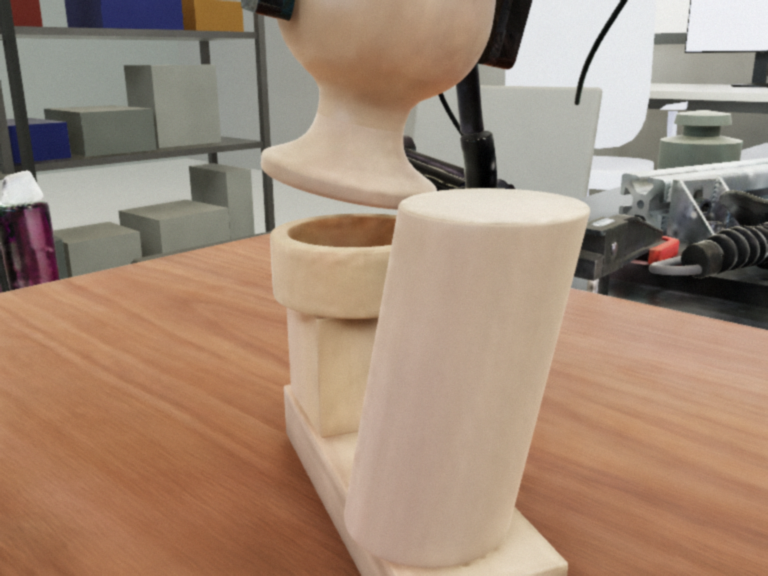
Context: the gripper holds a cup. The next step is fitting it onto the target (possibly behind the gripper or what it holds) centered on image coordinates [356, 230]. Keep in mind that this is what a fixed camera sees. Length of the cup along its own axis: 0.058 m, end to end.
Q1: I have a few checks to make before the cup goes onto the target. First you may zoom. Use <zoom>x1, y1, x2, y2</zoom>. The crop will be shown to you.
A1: <zoom>210, 40, 580, 410</zoom>
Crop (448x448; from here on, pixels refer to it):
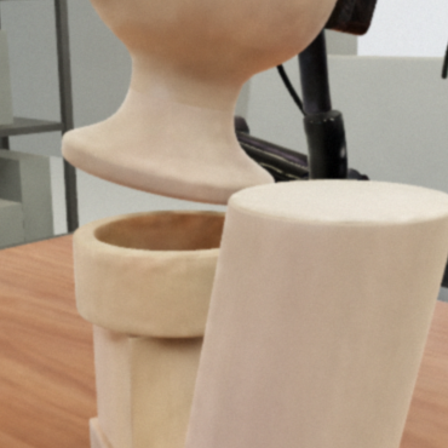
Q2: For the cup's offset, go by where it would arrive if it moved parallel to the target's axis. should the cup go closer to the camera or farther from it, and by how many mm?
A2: closer to the camera, 3.7 mm
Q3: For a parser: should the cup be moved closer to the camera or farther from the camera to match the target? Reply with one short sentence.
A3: It should be moved closer to the camera.
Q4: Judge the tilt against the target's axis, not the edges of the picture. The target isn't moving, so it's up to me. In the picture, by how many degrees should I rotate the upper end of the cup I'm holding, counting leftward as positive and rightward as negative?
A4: 13°
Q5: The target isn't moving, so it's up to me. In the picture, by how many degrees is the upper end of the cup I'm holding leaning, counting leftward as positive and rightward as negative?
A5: -13°
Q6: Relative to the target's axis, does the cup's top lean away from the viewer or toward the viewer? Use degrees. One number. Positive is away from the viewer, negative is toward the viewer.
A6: -1
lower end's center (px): [166, 176]
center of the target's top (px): [177, 230]
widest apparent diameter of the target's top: 209 px
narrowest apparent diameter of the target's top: 46 px
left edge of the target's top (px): [72, 231]
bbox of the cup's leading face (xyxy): [60, 148, 269, 207]
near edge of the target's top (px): [179, 256]
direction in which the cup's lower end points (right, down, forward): [-0.22, 0.93, 0.30]
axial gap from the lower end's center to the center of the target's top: 9.9 mm
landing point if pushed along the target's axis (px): [167, 226]
